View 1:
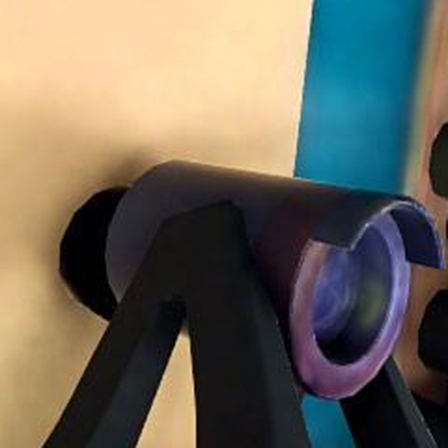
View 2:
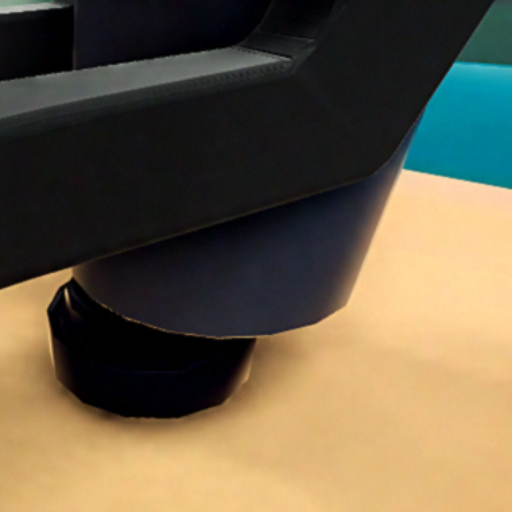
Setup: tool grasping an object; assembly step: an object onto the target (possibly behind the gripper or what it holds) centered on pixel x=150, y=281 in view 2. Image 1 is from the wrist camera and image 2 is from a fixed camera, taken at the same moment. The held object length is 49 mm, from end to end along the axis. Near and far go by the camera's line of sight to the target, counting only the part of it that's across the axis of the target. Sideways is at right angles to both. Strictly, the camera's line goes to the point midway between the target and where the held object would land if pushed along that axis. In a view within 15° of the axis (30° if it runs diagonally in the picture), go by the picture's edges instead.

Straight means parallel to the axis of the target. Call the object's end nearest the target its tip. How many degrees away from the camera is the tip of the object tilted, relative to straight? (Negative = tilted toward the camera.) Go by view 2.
-2°
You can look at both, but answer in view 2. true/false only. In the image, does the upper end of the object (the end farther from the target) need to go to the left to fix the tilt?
true
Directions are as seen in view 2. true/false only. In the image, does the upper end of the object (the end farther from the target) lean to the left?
false
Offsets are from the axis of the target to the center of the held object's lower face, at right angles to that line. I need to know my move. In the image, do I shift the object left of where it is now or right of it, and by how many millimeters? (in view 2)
Left of it, 5.7 mm
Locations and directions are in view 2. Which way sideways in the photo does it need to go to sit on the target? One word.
left
